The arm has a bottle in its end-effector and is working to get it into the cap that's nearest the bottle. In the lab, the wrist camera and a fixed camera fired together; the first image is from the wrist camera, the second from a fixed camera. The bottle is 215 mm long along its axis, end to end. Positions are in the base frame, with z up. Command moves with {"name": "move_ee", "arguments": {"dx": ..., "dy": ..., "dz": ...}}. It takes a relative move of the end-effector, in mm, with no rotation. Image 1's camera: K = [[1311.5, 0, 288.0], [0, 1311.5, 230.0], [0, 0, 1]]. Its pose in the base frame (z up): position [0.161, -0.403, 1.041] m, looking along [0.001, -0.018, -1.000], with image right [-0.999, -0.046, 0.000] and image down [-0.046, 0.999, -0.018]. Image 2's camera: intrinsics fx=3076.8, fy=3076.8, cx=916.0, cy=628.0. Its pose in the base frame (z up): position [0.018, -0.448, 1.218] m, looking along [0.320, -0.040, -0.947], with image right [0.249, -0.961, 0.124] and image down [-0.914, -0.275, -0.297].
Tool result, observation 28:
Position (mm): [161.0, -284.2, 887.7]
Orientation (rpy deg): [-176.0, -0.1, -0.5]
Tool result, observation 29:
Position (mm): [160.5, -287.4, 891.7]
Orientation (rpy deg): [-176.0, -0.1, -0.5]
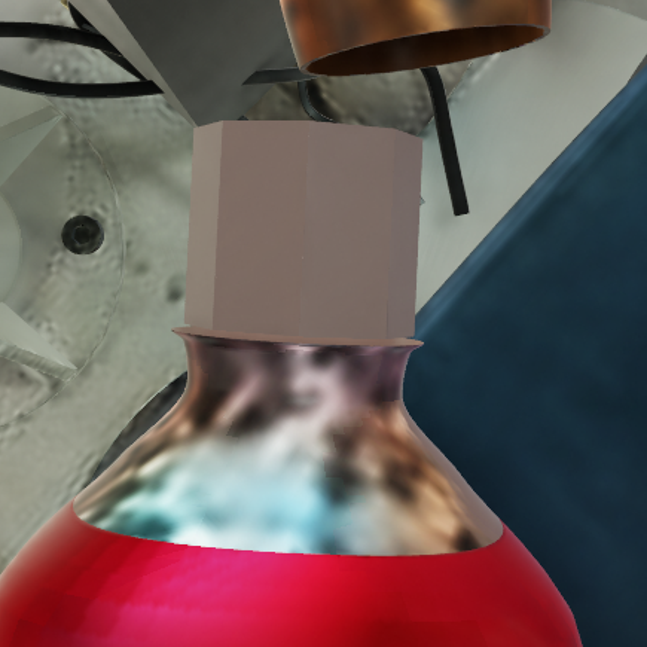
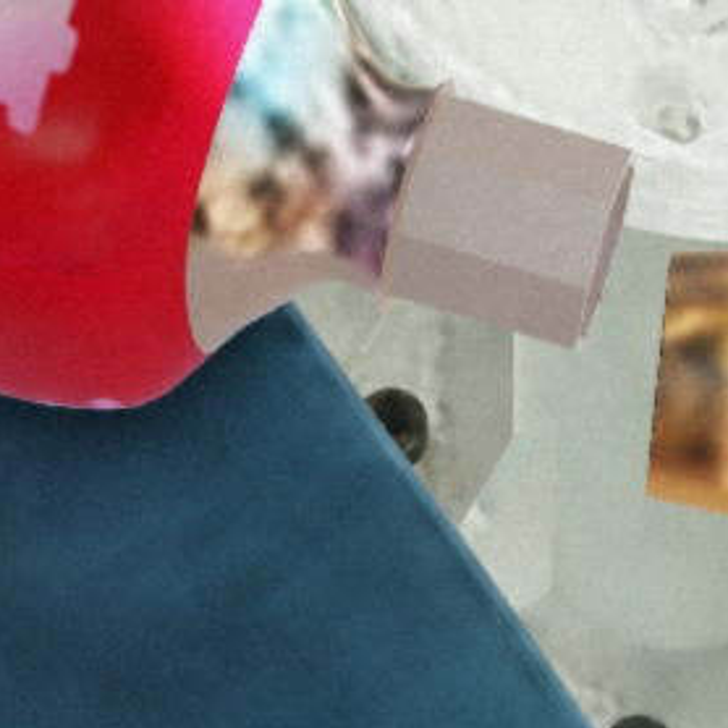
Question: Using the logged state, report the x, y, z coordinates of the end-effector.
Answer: [160.5, -287.4, 891.7]

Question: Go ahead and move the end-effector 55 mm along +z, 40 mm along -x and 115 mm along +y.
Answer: {"name": "move_ee", "arguments": {"dx": -40.0, "dy": 115.0, "dz": 55.0}}
